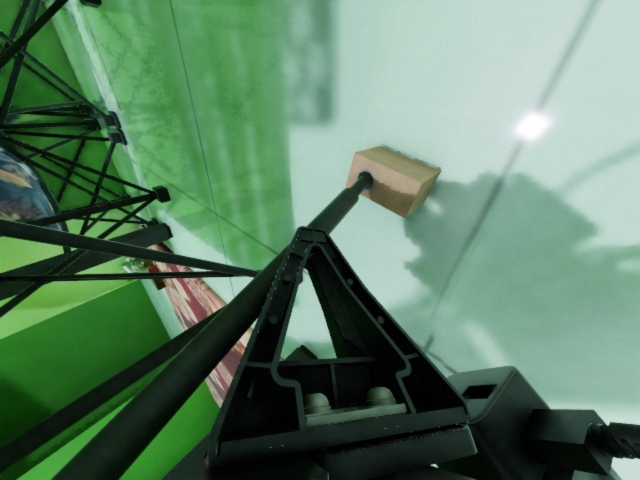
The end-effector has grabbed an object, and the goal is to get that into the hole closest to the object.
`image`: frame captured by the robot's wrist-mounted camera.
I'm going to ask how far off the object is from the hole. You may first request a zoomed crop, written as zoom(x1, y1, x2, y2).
zoom(320, 130, 420, 230)
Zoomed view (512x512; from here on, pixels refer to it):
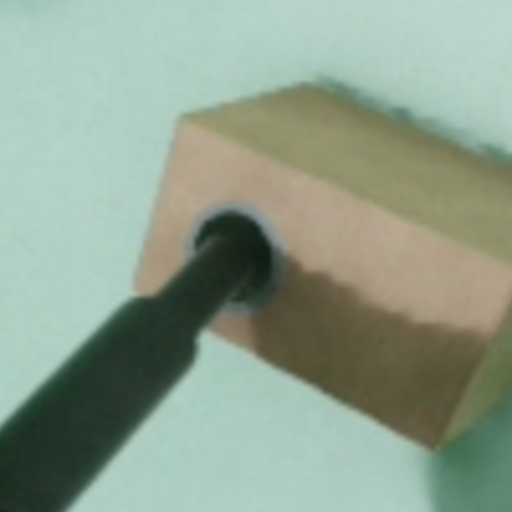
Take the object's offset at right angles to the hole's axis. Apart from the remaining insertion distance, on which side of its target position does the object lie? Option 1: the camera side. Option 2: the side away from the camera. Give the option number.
1
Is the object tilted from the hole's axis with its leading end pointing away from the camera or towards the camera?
away
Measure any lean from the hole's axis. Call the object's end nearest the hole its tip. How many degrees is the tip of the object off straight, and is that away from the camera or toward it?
2°, away from the camera
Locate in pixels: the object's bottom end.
(228, 258)
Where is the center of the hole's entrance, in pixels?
(232, 258)
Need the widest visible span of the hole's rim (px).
92 px
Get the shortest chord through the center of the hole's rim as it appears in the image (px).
78 px
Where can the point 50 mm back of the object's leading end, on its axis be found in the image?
(46, 453)
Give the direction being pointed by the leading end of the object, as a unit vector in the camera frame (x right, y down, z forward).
[0.52, -0.58, 0.63]
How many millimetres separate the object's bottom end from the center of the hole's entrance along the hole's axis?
3.3 mm
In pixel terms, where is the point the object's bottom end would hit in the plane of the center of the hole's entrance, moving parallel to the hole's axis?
(241, 253)
